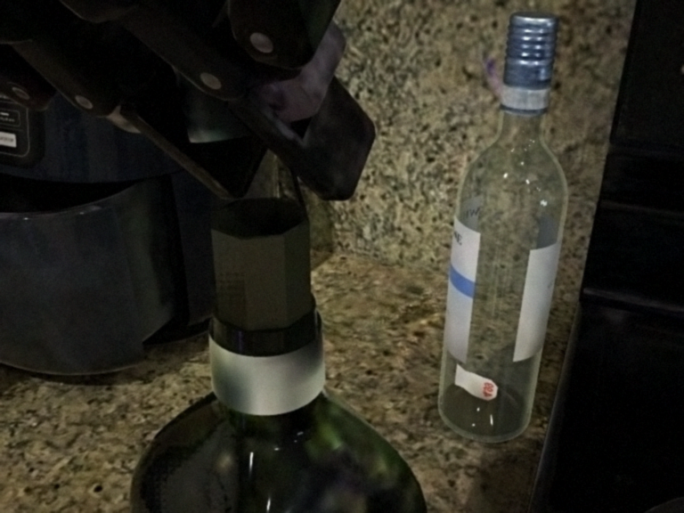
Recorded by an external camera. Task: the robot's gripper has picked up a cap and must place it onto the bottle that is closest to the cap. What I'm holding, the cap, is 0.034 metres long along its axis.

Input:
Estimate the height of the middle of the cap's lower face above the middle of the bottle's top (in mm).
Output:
23

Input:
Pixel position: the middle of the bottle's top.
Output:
(259, 217)

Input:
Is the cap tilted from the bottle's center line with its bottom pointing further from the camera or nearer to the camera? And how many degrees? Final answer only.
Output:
12° nearer

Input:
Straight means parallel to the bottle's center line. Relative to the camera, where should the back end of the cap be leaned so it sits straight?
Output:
Toward the camera

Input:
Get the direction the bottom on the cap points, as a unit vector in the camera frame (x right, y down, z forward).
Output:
[0.18, 0.94, 0.30]

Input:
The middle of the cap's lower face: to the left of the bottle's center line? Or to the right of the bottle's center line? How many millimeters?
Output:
0 mm

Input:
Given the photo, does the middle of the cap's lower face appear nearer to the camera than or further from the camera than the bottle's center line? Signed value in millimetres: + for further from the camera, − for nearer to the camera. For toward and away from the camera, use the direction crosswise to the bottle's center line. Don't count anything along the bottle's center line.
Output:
0

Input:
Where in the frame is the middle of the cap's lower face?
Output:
(255, 127)

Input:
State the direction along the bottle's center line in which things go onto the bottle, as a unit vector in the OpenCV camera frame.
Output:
[-0.01, 0.88, 0.47]

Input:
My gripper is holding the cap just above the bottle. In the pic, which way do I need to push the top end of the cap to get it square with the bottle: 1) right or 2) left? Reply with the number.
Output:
1

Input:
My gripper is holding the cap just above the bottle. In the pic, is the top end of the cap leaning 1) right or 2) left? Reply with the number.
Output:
2

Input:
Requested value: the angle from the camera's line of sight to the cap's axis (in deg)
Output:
84

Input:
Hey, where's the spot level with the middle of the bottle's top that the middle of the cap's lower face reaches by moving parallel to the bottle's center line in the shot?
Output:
(260, 217)

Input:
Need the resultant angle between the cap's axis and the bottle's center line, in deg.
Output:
15
